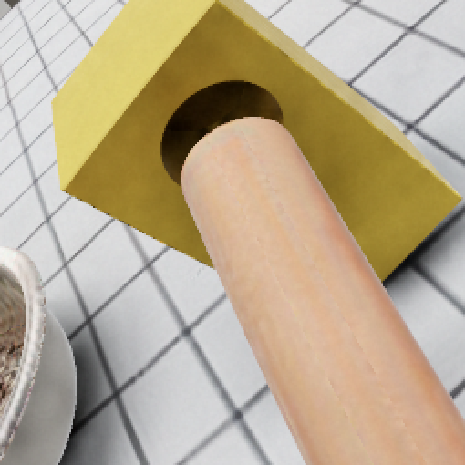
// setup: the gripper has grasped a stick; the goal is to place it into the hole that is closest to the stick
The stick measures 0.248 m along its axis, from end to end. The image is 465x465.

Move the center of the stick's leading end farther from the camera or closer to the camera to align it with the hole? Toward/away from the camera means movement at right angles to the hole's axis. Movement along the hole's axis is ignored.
Farther
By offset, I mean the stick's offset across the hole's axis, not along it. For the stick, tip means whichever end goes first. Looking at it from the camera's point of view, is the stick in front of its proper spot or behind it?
front
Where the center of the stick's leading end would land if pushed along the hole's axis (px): (213,120)
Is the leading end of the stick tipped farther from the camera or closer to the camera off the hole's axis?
Closer
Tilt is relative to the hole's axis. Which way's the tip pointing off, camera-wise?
Toward the camera.
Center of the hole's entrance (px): (223,139)
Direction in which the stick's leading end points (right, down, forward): [-0.42, -0.70, 0.58]
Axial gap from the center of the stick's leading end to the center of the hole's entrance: 18.2 mm
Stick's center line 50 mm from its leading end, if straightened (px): (312,307)
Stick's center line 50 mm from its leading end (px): (327,339)
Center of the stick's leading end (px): (232,157)
